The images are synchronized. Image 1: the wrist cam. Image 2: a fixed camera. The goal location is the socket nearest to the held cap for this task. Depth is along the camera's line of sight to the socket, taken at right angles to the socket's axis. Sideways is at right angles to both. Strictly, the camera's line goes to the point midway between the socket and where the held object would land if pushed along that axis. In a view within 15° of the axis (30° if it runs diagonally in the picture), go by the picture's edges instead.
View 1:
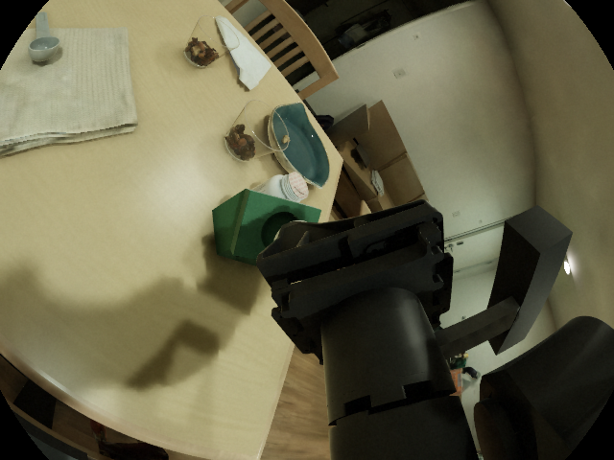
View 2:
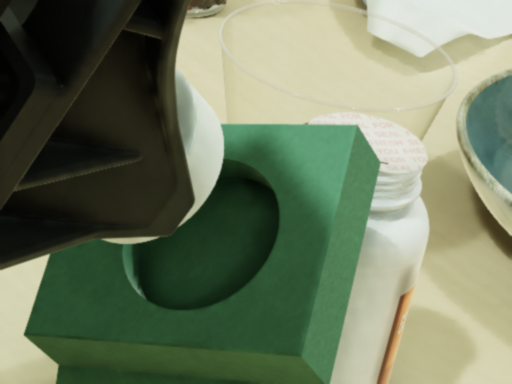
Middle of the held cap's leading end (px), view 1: (295, 243)
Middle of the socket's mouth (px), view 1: (282, 233)
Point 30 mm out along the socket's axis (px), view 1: (293, 242)
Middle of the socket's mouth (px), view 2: (199, 232)
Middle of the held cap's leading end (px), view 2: (143, 163)
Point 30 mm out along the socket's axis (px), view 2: (152, 177)
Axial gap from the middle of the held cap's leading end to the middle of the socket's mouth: 35.9 mm
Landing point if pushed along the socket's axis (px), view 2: (200, 230)
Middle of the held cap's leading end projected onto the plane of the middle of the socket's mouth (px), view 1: (282, 232)
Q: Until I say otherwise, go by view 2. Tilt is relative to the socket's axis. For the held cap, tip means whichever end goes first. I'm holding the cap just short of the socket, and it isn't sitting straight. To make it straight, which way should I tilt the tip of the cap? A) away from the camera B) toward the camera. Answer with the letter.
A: B
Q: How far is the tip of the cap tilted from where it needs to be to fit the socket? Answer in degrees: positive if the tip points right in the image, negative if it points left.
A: +2.5°
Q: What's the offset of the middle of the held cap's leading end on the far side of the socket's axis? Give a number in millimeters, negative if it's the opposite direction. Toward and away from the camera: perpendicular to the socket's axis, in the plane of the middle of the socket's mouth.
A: 0.3
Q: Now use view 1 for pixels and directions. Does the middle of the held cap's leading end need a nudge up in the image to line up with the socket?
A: No
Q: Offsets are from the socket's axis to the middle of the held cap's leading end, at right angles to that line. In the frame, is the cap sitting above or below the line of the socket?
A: Above
